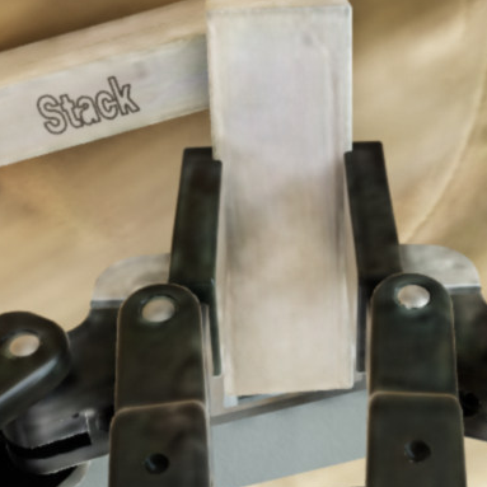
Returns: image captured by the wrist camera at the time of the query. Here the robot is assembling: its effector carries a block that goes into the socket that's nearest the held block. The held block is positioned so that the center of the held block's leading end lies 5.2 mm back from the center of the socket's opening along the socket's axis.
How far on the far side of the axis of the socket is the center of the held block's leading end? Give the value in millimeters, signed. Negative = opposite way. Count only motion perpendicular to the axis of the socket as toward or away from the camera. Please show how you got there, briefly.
Leading end at (287, 372), socket at (284, 368)
Gap along the axis ≈ 5.2 mm
Pushed straight in, it lands at (293, 393)
Its miss has a component of 26.1 px nearer to the camera
Scale that way ≈ 3.02 px/mm
Offset = 26.1 / 3.02 = 8.6 mm
Answer: -8.6
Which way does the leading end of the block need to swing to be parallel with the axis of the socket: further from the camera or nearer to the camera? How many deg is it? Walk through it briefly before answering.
If it were straight, the block would be seen about 53° from end-on
It's seen about 57° from end-on
Its rear end leans 57 - 53 = 4° further from the camera, so its leading end points nearer to the camera
Answer: Further, 4°
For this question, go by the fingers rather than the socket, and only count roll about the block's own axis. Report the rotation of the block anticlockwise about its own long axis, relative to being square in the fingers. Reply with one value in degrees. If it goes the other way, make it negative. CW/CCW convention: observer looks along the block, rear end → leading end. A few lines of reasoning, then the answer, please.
Across its leading end, its midline runs from (224, 376) to (349, 368)
Square in the fingers, that would run from (225, 375) to (349, 370)
So it's rolled about 3° anticlockwise
Answer: 3
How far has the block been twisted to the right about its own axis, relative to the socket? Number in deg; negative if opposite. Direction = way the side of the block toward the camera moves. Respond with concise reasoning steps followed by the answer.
Across its leading end, its midline runs from (224, 376) to (349, 368)
Matched to the socket, that would run from (224, 375) to (349, 369)
So it's rolled about 2° to the right
Answer: 2
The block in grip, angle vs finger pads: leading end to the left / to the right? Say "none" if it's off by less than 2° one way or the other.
none
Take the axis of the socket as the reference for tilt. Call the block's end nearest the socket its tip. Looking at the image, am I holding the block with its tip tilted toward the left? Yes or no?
Yes
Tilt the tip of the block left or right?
Right
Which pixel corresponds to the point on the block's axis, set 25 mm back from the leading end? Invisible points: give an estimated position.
(284, 258)
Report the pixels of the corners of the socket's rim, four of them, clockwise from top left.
(224, 359), (341, 331), (348, 378), (223, 408)
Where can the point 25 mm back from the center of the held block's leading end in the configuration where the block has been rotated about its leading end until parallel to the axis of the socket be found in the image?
(255, 268)
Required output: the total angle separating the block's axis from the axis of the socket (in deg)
14°
